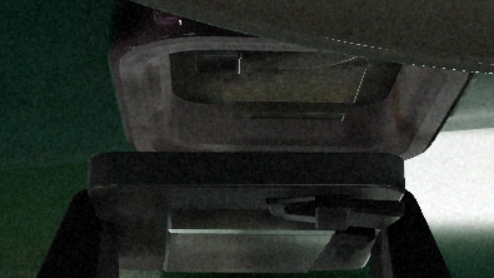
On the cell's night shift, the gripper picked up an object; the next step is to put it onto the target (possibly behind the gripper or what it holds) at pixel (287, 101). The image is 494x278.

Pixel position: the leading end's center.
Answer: x=244, y=203
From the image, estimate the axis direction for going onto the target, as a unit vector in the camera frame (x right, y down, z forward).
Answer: [-0.01, -0.97, 0.25]
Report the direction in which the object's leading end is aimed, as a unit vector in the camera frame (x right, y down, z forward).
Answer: [-0.02, -0.96, 0.27]
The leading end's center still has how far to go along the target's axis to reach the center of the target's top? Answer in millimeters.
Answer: 11 mm
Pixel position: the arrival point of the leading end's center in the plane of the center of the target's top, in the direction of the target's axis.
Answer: x=244, y=105
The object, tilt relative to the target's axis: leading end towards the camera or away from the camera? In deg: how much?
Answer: Away, 1.2°
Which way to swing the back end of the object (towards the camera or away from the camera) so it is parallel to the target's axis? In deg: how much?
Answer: Away, 1.2°
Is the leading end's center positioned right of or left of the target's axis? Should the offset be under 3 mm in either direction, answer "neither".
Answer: Left
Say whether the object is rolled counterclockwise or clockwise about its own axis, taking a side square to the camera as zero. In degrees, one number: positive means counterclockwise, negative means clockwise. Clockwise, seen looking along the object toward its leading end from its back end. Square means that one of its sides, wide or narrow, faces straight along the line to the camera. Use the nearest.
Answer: -1.2
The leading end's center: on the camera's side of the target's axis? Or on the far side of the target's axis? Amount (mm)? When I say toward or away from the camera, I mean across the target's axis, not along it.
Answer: Far side, 2 mm
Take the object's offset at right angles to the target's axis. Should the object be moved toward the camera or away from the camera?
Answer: toward the camera
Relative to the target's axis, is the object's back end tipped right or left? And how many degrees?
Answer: Right, 0.6°
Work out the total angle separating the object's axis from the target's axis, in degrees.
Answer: 1.4°
